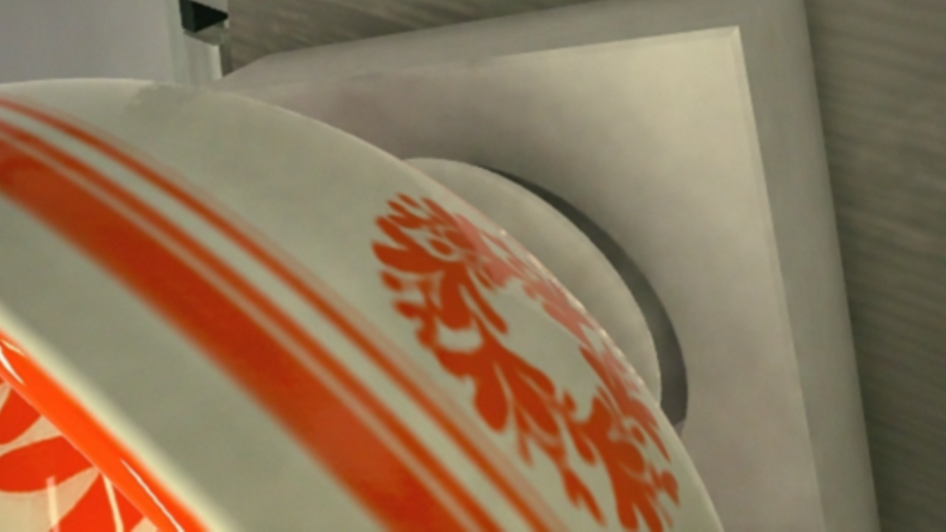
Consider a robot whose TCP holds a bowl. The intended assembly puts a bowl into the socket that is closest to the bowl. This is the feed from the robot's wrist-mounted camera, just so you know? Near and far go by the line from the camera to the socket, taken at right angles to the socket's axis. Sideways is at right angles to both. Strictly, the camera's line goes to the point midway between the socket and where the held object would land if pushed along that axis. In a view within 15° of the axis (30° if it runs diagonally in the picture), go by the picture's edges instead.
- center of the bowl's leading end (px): (494, 316)
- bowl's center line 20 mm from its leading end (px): (398, 417)
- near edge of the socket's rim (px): (607, 231)
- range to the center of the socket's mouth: 12.7 cm
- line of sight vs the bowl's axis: 54°
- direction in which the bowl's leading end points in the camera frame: [0.58, -0.53, 0.62]
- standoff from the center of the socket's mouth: 3 mm
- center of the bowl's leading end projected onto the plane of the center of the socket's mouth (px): (506, 303)
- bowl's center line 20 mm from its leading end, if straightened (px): (404, 409)
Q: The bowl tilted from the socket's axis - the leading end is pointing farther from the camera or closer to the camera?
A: closer
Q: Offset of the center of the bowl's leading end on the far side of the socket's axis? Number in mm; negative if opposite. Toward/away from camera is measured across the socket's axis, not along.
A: -6
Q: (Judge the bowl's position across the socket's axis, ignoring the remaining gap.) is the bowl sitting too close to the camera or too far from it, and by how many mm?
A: too close to the camera, 6 mm
